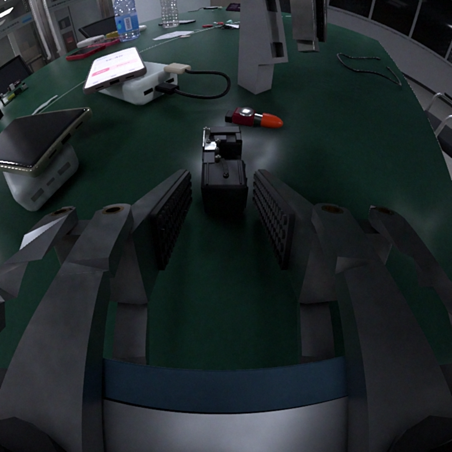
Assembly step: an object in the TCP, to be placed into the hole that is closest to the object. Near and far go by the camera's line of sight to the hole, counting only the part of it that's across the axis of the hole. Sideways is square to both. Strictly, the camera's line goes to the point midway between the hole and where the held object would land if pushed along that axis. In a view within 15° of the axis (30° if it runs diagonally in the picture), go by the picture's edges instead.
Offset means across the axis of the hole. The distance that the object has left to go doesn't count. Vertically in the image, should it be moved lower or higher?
Lower
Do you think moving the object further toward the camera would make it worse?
Yes
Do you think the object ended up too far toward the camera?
Yes
